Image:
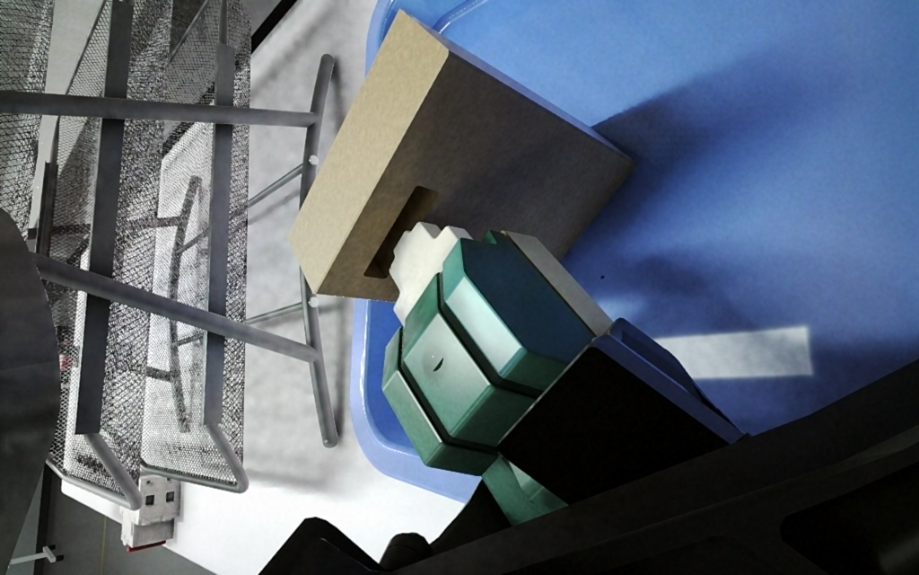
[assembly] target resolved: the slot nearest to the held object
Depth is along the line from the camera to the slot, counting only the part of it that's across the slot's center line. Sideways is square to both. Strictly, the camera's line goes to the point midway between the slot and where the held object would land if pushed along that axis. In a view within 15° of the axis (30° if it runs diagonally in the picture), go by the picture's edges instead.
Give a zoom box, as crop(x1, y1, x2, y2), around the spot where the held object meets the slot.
crop(300, 130, 670, 500)
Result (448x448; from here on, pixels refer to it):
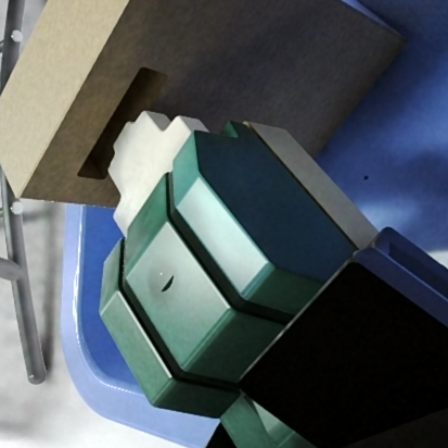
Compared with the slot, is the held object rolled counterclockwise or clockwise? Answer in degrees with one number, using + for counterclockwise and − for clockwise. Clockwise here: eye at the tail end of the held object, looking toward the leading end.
1
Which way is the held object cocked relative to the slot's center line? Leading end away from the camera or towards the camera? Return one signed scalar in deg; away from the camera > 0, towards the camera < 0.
-2
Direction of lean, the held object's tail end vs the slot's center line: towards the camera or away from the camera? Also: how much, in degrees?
2 deg away
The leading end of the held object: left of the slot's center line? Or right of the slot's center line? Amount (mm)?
0.8 mm right
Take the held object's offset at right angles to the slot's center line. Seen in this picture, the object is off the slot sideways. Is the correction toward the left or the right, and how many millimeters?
Toward the left, 0.8 mm
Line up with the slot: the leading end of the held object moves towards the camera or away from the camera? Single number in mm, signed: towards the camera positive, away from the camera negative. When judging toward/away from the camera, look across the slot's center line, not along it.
2.9
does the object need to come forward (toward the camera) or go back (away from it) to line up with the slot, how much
forward, 2.9 mm
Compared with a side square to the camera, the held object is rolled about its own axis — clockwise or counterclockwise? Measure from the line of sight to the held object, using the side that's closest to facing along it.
counterclockwise
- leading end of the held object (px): (130,134)
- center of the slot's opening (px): (121,127)
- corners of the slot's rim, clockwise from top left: (141,66), (169,75), (104,180), (75,176)
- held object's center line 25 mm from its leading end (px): (177,201)
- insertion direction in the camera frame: [-0.48, -0.66, 0.57]
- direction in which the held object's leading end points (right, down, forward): [-0.50, -0.68, 0.54]
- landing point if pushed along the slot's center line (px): (128,131)
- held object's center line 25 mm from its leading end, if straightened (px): (175,200)
